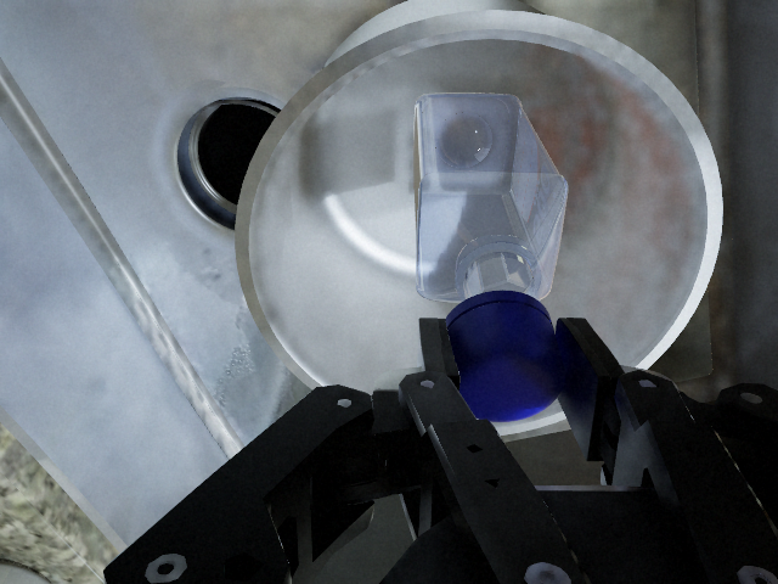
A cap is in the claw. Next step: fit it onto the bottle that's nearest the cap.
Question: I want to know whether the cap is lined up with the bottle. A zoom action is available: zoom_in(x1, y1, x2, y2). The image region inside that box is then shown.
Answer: zoom_in(330, 130, 620, 420)
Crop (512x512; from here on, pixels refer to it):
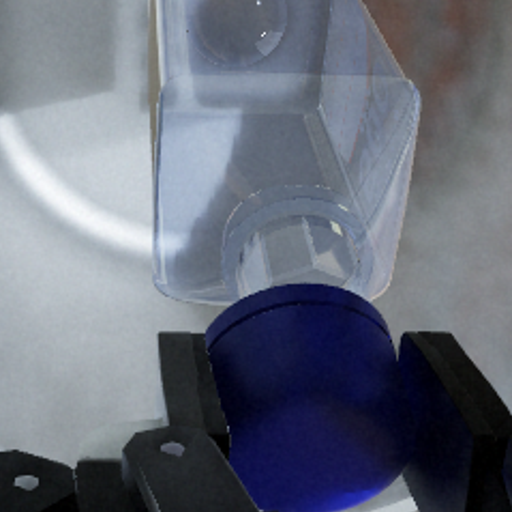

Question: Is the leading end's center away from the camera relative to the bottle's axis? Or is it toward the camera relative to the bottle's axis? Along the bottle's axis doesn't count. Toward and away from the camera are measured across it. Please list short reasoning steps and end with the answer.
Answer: Leading end at (293, 356), bottle at (310, 320)
Gap along the axis ≈ 32.1 mm
Pushed straight on, it lands at (271, 254)
Its miss has a component of 72.5 px toward the camera
Scale that way ≈ 4.35 px/mm
Offset = 72.5 / 4.35 = 16.7 mm
Answer: Toward

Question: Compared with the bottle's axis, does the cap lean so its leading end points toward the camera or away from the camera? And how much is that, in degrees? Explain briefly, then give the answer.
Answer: If it were straight, the cap would be seen about 37° from end-on
It's seen about 46° from end-on
Its rear end leans 46 - 37 = 9° away from the camera, so its leading end points toward the camera
Answer: Toward, 9°

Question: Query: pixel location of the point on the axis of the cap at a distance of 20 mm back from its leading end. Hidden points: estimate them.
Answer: (312, 451)

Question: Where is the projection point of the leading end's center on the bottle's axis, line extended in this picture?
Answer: (336, 427)
